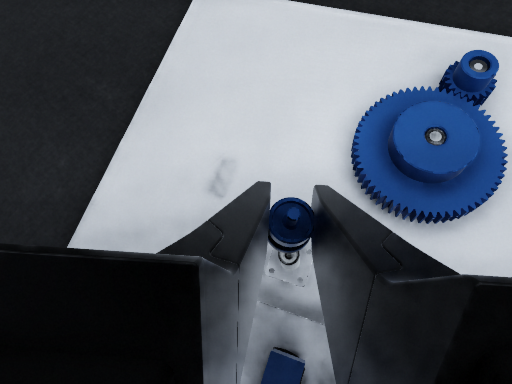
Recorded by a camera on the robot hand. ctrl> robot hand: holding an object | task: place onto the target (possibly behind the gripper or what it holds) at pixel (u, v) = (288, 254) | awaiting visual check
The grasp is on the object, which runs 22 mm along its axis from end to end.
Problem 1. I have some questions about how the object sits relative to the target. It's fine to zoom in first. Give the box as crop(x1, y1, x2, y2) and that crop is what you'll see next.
crop(240, 190, 340, 290)
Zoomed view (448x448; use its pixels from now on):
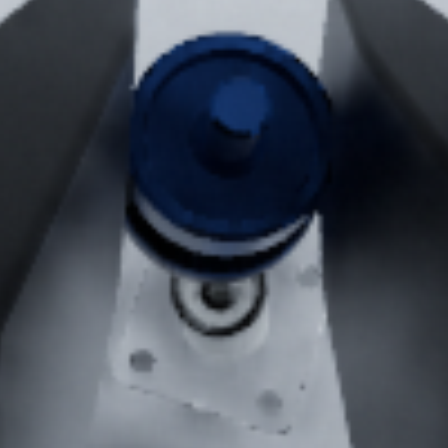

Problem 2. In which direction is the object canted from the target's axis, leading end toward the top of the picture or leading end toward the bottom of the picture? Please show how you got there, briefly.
Leading end at (214, 181)
20 mm back along its center line: (238, 114)
If it were straight, that would be at (198, 95)
The difference has a component of 19.2 px toward the bottom of the picture
At about 16.28 px/mm, that's 19.2 / 16.28 = 1.2 mm
Its back end leans asin(1.2 / 20) = 3° that way, so its leading end points toward the top of the picture
Final answer: up

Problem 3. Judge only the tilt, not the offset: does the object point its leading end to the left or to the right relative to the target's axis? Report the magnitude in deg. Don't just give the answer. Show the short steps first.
Leading end at (214, 181)
20 mm back along its center line: (238, 114)
If it were straight, that would be at (198, 95)
The difference has a component of 38.6 px to the right
At about 17.06 px/mm, that's 38.6 / 17.06 = 2.3 mm
Its back end leans asin(2.3 / 20) = 7° that way, so its leading end points to the left
Final answer: 7° left
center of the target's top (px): (218, 286)
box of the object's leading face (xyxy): [111, 81, 316, 284]
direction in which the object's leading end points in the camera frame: [0.01, 0.29, 0.96]

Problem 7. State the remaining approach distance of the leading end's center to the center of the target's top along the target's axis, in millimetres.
Hard to tell when looking along the axis: probably 23 to 39 mm. A side view would settle it.
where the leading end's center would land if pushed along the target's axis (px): (229, 267)
